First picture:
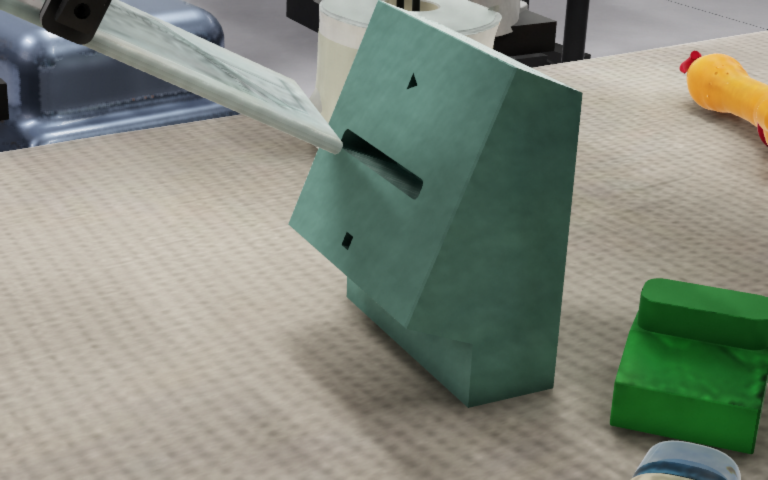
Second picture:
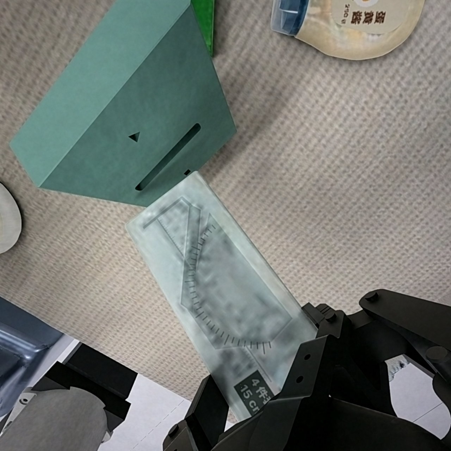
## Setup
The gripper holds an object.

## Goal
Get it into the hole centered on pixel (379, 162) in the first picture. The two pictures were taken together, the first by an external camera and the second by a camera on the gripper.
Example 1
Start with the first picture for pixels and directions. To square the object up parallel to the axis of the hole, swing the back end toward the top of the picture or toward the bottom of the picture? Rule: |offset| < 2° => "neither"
down
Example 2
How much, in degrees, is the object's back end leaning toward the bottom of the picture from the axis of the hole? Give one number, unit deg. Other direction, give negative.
-6
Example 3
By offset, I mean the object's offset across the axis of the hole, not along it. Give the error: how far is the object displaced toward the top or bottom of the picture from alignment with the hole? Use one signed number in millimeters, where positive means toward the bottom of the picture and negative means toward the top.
-11.8 mm
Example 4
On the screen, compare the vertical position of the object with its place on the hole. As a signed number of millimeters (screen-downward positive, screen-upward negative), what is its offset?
-11.8 mm
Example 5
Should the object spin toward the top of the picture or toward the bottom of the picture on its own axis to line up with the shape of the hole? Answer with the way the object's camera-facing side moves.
up
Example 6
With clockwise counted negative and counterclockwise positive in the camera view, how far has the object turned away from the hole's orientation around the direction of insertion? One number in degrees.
-8°
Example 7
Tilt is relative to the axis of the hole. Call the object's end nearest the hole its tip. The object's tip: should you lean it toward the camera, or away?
away
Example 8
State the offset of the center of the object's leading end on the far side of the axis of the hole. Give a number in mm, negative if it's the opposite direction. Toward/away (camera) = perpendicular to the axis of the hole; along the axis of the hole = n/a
23.3
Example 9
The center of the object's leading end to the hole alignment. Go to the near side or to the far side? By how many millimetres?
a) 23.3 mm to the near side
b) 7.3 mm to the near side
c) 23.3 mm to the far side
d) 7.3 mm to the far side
a
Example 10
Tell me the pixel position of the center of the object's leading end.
[316, 117]
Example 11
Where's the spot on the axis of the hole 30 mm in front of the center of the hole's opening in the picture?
[327, 146]
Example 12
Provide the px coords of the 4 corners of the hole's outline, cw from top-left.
[346, 127], [424, 181], [416, 201], [338, 145]
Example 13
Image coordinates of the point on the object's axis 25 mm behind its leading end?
[273, 97]
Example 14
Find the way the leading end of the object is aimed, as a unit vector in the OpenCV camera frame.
[0.79, 0.32, 0.52]
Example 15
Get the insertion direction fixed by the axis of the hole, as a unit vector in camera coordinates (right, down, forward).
[0.81, 0.22, 0.55]
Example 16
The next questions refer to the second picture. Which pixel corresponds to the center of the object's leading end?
[160, 198]
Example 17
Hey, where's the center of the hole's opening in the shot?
[167, 158]
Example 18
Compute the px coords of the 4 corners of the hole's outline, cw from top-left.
[197, 121], [201, 127], [141, 191], [133, 189]
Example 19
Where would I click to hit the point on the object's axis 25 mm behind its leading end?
[175, 220]
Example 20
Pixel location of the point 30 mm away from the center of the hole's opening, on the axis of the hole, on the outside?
[187, 182]
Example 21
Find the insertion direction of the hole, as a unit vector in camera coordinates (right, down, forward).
[-0.64, -0.75, 0.17]
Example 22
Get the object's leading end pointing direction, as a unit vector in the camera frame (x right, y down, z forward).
[-0.57, -0.78, 0.25]
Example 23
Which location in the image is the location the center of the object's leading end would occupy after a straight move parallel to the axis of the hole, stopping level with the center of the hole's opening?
[143, 175]
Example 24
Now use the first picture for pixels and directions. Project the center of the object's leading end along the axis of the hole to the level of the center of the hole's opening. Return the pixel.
[362, 131]
